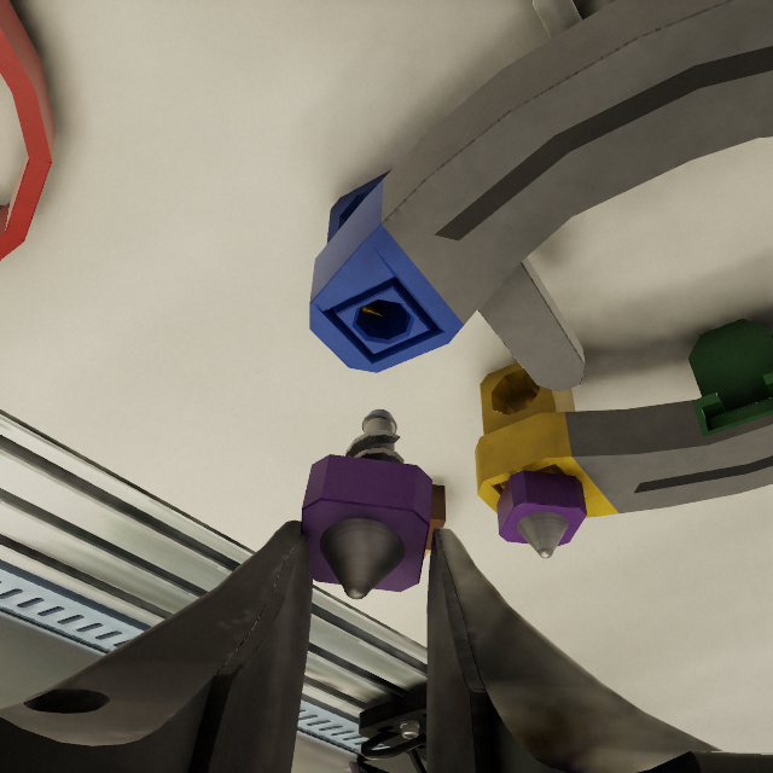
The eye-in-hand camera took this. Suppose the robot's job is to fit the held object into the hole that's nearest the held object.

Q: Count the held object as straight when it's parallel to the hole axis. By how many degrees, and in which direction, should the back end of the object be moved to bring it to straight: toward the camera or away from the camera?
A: 11°, away from the camera

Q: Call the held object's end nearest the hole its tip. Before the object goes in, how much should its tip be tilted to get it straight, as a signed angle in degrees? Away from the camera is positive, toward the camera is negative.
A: -11°

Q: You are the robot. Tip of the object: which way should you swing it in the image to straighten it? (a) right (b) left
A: b

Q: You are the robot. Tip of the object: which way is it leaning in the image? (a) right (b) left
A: a

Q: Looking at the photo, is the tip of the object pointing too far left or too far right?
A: It's pointing too far right.

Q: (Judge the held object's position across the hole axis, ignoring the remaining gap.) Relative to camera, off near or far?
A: Near

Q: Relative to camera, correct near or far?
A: Far
